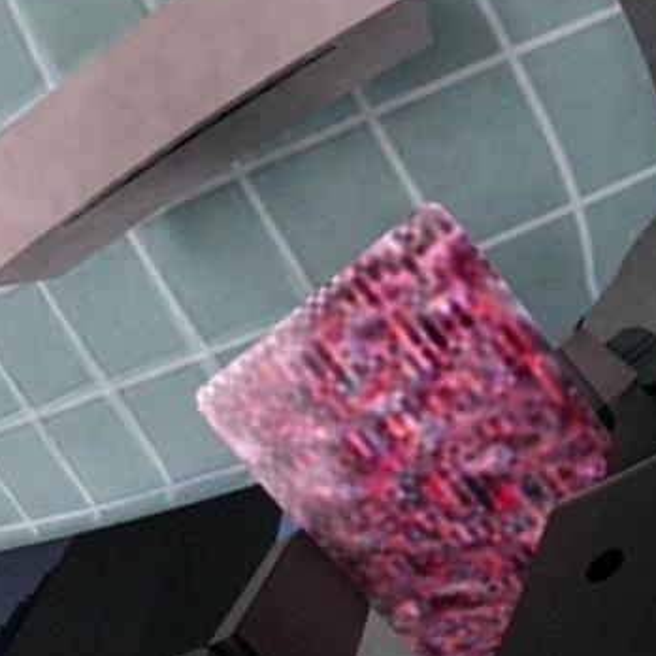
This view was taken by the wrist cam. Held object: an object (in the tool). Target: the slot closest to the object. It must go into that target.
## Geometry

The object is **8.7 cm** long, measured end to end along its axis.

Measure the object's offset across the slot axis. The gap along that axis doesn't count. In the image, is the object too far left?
No
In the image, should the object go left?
Yes
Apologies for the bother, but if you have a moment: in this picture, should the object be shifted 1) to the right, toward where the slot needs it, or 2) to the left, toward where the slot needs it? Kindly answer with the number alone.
2
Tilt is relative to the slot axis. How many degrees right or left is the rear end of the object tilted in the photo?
11.9° right.
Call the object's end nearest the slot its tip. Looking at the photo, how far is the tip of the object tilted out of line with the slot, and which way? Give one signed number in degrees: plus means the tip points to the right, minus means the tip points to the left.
-11.9°
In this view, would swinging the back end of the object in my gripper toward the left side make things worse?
No
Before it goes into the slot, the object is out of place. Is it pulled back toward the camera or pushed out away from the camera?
Pushed out
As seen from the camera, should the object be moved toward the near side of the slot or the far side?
near
